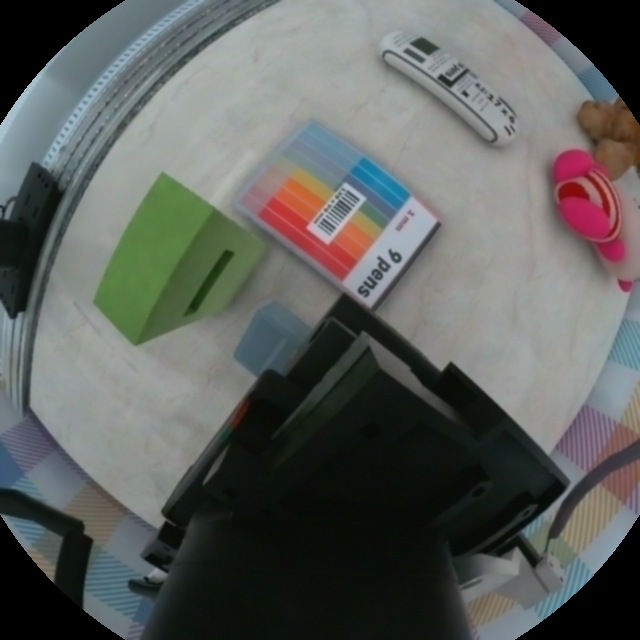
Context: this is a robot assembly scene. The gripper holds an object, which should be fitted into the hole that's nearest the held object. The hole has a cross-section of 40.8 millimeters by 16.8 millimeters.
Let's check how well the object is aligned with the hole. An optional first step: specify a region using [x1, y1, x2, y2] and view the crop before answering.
[140, 190, 320, 370]
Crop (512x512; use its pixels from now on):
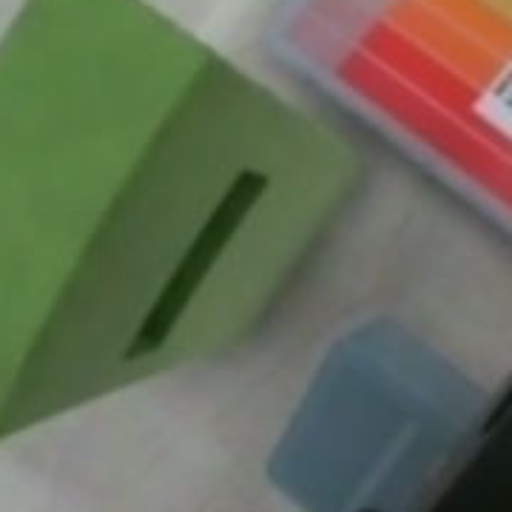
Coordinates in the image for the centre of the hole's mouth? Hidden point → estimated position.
[195, 266]
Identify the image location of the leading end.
[313, 392]
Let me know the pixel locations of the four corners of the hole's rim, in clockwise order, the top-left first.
[243, 168], [272, 177], [159, 349], [120, 362]
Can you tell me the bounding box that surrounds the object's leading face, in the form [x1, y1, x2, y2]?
[257, 304, 376, 472]
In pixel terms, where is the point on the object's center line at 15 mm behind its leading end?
[379, 445]
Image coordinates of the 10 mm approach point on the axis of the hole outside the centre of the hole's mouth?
[236, 298]
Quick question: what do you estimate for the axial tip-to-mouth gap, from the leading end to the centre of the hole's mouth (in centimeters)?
3.15
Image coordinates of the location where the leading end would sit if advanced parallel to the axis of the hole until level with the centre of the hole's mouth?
[179, 286]
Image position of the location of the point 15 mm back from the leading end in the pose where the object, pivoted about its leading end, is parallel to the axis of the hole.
[381, 442]
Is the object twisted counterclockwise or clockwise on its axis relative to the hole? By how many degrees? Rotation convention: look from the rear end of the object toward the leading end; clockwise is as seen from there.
23 degrees counterclockwise
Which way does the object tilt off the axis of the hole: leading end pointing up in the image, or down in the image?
up
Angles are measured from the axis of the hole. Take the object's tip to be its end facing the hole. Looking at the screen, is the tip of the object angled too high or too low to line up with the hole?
Too high
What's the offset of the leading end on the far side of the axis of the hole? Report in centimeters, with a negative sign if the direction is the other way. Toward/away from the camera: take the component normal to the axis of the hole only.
-0.04
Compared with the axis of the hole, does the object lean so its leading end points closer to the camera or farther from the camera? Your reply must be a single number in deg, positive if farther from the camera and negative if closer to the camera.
+6
